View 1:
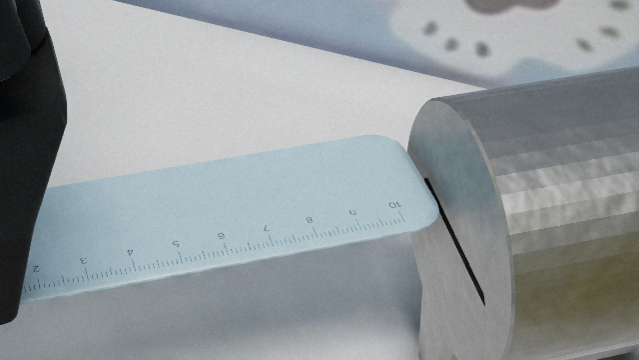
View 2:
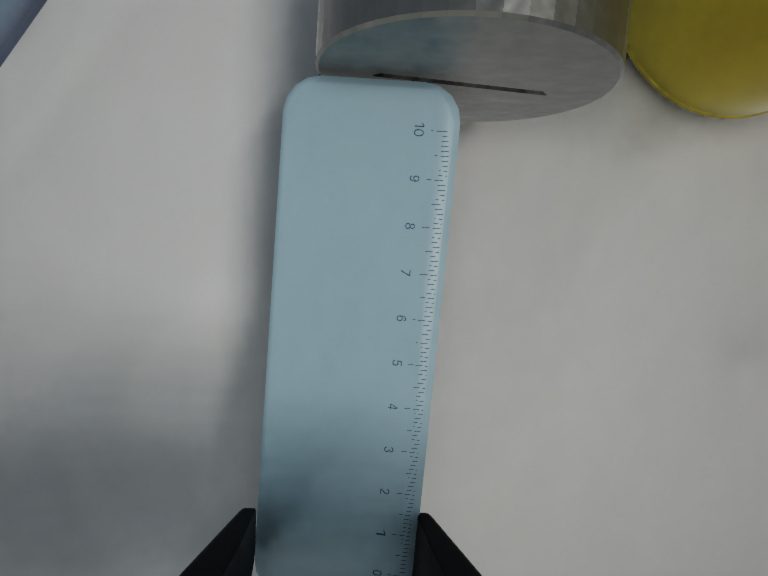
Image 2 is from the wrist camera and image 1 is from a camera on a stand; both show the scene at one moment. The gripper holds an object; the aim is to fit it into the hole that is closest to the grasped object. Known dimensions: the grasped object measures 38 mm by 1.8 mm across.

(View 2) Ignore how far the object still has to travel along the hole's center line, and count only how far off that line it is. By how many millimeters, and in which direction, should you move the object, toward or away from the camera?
3.9 mm away from the camera
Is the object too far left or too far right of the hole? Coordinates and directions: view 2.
left
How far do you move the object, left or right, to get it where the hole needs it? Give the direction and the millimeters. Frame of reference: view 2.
18.9 mm right
